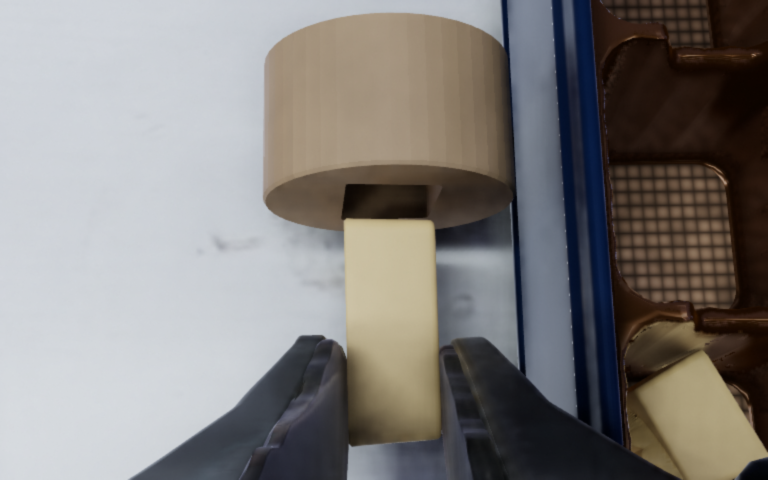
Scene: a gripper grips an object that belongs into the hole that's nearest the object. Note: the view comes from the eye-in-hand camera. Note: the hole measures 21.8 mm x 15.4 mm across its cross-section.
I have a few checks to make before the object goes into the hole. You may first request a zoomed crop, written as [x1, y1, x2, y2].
[100, 20, 560, 480]
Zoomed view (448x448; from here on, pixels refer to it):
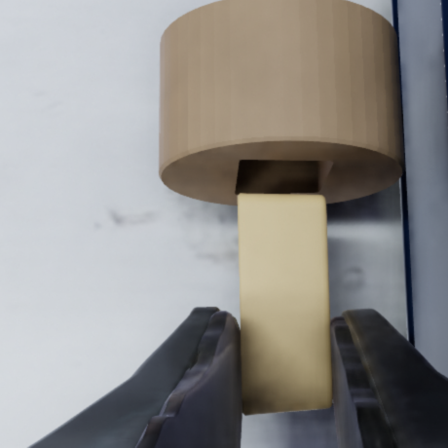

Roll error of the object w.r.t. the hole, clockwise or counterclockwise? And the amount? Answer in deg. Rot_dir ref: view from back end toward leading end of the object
Counterclockwise, 4°

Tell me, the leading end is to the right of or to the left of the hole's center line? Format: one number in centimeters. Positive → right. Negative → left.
-0.02

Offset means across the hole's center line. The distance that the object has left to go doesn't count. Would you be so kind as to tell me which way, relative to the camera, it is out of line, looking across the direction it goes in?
Away from the camera

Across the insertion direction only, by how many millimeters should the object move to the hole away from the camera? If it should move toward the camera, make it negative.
-2.1 mm

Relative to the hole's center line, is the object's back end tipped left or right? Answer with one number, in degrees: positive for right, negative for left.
1

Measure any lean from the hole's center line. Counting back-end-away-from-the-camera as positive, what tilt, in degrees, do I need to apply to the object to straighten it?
-7 degrees

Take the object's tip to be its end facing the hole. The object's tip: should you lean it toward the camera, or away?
away
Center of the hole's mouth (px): x=281, y=178
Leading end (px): x=280, y=198
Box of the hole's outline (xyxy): [234, 159, 332, 194]
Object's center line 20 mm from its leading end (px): x=285, y=314
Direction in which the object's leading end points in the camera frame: [-0.03, -0.99, 0.11]
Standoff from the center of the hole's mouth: 0.31 cm
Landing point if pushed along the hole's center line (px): x=280, y=181
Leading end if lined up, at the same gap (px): x=282, y=195
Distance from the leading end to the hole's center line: 0.21 cm
